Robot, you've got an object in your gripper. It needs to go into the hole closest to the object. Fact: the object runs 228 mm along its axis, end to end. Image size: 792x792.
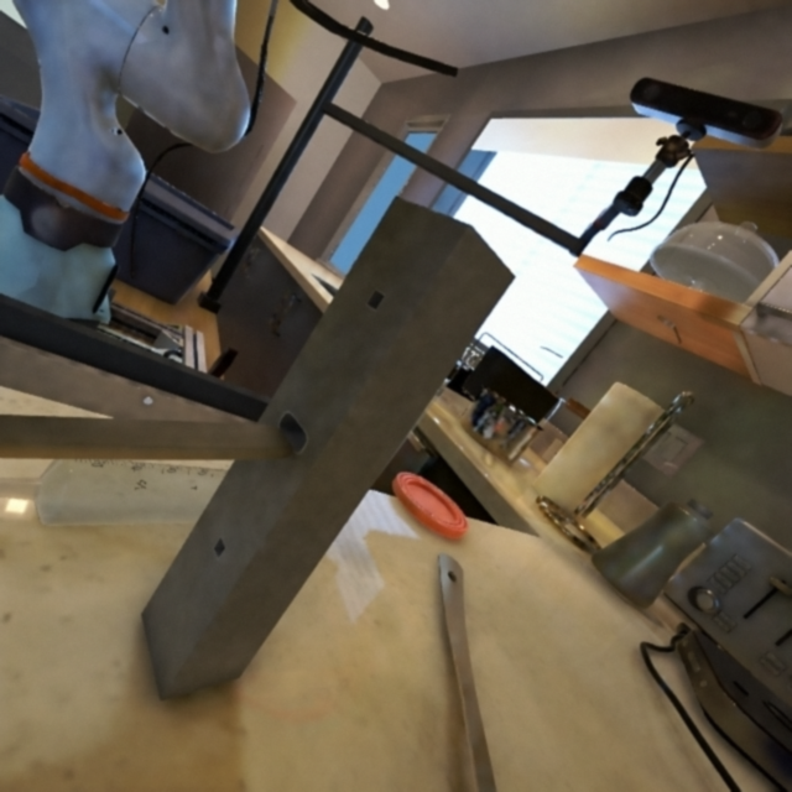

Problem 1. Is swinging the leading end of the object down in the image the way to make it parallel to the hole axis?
Yes

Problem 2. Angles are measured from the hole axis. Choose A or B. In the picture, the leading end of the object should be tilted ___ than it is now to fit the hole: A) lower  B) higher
A

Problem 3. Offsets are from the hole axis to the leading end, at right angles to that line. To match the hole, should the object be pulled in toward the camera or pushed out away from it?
Pulled in

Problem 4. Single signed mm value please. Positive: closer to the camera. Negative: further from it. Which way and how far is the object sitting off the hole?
-1.6

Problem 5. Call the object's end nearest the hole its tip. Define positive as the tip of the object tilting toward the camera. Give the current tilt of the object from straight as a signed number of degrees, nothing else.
4
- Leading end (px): (286, 442)
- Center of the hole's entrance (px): (292, 432)
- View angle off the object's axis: 57°
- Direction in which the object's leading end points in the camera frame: [0.68, 0.10, 0.73]
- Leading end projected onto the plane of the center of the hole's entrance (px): (287, 442)
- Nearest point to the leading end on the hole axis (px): (291, 431)
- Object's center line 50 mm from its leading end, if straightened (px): (122, 408)
